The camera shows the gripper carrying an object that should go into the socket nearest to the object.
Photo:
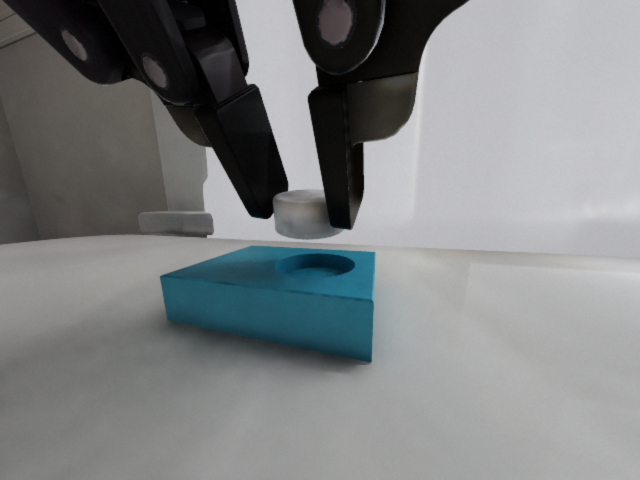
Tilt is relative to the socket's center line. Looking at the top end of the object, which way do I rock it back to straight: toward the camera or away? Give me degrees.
Away from the camera, 14°
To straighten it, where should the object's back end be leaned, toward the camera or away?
It should be leaned away from the camera.
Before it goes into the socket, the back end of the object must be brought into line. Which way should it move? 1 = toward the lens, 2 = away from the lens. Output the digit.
2
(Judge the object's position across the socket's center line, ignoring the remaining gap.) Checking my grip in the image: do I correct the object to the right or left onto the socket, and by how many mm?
Right, 1.8 mm
